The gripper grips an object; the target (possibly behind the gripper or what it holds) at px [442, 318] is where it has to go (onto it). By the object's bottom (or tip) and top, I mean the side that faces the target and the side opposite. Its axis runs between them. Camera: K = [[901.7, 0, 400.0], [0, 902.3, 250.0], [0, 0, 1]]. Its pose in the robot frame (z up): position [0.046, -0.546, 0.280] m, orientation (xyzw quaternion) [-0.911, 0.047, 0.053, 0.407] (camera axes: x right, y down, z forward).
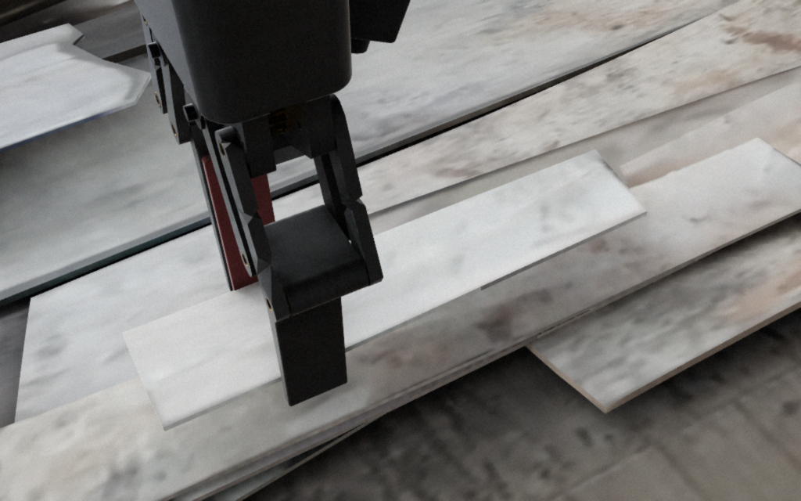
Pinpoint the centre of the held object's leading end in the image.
[413, 270]
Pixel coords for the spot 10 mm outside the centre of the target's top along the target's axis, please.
[440, 301]
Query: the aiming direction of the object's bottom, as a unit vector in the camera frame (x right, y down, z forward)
[0.11, 0.75, 0.65]
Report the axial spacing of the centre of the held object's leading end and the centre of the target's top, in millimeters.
22.2 mm
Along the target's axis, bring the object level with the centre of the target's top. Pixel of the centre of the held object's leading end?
[419, 308]
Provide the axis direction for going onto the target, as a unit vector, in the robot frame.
[0.00, 0.00, -1.00]
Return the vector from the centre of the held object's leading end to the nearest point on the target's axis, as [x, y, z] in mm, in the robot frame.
[9.0, -7.3, 0.0]
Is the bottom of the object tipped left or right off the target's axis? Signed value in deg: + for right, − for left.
-1
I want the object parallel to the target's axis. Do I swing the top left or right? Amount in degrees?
Left, 1 degree
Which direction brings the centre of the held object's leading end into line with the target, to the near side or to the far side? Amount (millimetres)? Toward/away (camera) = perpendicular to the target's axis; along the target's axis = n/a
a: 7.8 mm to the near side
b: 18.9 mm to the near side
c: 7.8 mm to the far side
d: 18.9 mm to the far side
a
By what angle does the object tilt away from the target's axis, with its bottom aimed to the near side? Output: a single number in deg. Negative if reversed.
1
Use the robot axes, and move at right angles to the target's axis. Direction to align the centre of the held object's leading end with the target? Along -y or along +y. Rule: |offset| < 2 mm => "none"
-y
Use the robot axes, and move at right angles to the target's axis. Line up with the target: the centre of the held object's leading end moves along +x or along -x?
+x
